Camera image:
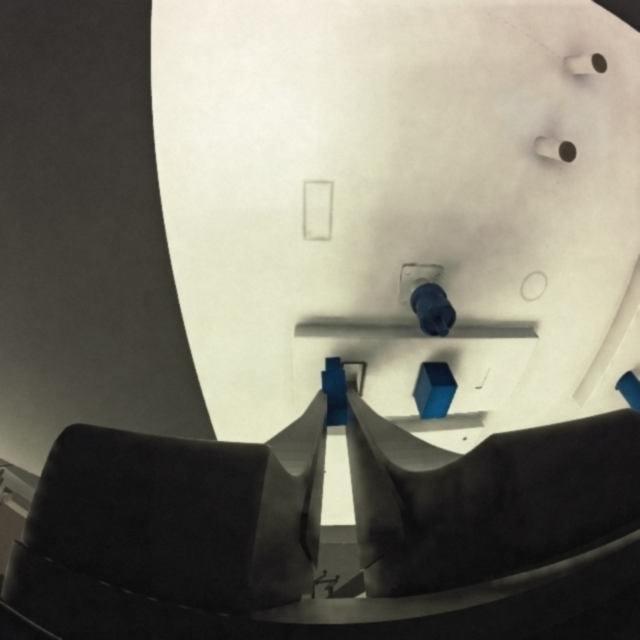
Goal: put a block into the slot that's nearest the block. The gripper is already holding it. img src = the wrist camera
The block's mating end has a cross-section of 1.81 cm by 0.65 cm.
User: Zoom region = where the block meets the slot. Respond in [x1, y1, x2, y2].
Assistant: [280, 310, 410, 440]
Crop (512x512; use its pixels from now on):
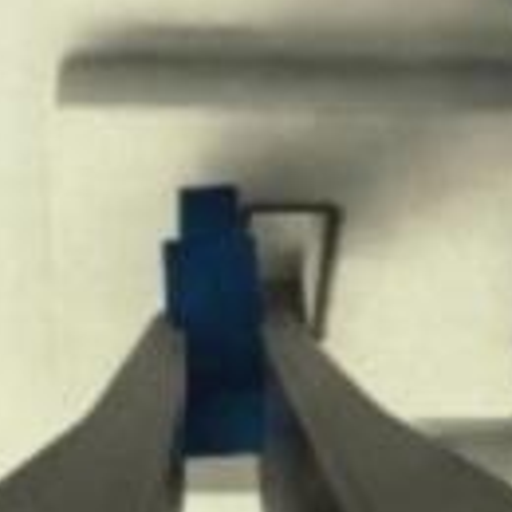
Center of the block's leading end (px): [215, 246]
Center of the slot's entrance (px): [282, 280]
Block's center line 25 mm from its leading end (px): [222, 419]
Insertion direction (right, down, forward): [-0.01, -0.55, 0.83]
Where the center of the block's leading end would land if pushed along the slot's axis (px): [215, 244]
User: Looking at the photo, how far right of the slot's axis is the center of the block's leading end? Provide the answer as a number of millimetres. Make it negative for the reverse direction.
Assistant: -7.2
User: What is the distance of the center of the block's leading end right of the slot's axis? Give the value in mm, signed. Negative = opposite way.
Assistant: -7.2
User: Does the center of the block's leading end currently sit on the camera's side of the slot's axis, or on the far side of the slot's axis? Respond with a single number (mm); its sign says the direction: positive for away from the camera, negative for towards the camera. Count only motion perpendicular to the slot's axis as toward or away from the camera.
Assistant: -6.5
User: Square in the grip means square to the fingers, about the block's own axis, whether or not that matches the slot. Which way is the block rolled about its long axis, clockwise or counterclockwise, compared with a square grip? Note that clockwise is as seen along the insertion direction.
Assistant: Counterclockwise
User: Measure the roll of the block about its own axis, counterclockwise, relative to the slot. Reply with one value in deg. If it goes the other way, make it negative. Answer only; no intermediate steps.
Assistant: 8
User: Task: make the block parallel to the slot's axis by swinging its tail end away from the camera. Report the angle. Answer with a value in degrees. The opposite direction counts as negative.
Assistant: 1
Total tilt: 1°
